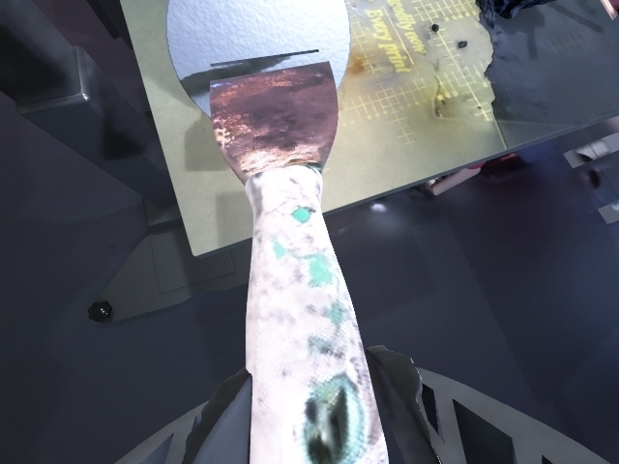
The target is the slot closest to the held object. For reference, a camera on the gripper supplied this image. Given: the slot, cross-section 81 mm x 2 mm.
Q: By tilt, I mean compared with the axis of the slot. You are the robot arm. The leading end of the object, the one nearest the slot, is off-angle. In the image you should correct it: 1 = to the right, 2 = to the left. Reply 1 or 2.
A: 2
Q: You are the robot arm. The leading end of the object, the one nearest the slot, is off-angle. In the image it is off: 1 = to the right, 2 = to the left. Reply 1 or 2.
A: 1
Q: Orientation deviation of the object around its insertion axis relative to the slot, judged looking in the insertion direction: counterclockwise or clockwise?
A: counterclockwise
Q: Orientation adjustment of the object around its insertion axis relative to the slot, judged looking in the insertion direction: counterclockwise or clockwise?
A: clockwise
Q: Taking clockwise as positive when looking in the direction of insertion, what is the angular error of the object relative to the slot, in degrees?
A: -4°
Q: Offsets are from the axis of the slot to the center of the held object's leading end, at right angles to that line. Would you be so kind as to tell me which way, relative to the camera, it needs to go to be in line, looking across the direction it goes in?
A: Away from the camera
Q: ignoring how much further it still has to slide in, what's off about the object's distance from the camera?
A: it's too close
